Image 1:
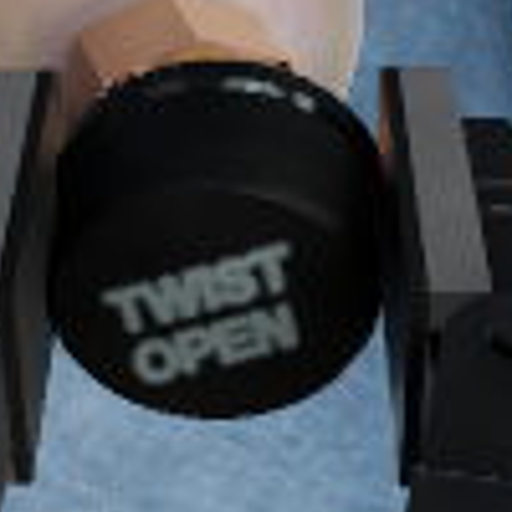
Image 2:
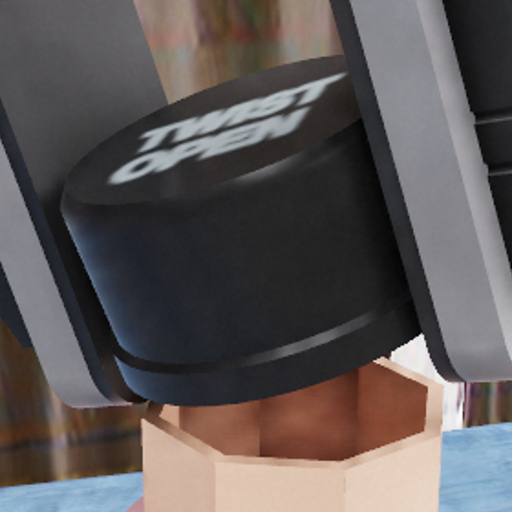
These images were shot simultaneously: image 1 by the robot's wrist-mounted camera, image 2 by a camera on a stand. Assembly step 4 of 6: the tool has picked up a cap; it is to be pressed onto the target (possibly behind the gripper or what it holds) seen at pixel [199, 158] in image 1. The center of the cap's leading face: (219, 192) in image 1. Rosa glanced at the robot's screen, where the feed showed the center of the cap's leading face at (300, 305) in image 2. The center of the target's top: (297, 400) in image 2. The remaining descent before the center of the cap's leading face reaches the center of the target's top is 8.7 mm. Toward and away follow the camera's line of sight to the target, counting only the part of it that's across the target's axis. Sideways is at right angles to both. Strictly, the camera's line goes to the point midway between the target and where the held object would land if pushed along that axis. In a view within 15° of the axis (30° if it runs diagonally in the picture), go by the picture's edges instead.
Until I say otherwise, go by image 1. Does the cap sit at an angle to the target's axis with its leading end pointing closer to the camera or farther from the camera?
closer

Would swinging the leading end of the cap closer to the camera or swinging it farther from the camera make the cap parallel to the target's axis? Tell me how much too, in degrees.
farther, 3.5°
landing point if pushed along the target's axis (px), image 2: (299, 398)
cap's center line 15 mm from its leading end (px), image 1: (216, 296)
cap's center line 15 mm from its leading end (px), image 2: (242, 147)
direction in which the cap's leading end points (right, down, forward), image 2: [0.32, 0.87, 0.39]

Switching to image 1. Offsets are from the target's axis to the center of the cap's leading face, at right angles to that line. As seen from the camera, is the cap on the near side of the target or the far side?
near

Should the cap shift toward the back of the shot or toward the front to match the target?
Toward the back
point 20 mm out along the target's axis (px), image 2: (300, 181)
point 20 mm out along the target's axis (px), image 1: (252, 254)
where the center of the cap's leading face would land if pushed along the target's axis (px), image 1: (197, 153)

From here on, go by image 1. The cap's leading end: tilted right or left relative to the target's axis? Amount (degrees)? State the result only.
right, 19.2°

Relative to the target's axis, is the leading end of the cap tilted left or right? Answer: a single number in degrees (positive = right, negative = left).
+19.2

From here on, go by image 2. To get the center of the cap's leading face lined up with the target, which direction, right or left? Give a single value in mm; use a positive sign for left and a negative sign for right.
+0.2
